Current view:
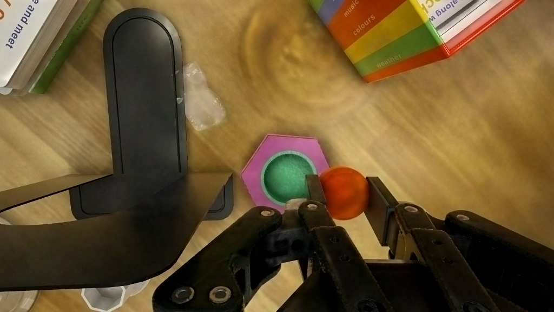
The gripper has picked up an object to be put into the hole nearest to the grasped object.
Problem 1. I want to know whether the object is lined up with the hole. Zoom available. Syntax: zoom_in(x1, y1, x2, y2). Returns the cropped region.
zoom_in(250, 80, 440, 270)
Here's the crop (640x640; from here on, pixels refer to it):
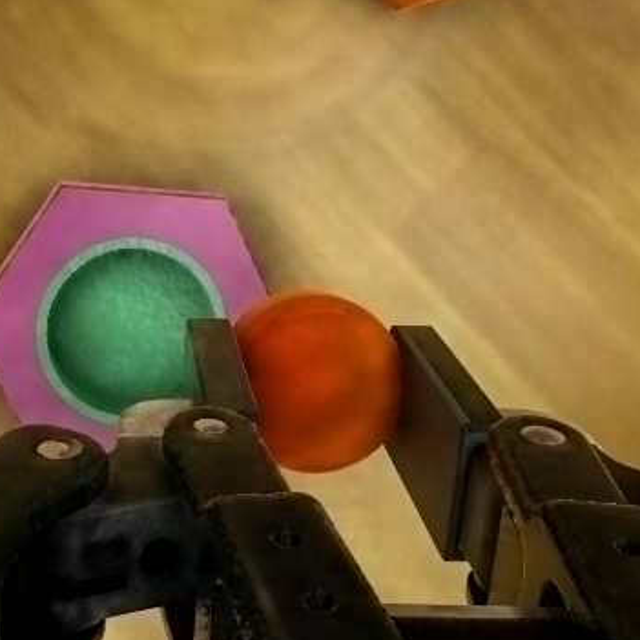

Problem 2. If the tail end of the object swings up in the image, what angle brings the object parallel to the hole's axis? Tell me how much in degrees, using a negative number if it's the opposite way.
-4

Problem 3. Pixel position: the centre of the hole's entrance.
[131, 333]

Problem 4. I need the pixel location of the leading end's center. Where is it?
[302, 373]

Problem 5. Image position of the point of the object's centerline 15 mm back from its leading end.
[323, 391]

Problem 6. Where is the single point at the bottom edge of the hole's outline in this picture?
[131, 416]

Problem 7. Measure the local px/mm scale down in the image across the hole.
4.8

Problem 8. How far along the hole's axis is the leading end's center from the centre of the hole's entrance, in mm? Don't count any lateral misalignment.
Hard to tell when looking along the axis: roughly 21 to 43 mm. A look from the side would settle it.

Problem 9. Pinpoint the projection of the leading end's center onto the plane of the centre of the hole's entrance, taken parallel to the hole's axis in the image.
[258, 332]

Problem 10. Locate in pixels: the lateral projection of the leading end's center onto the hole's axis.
[150, 375]
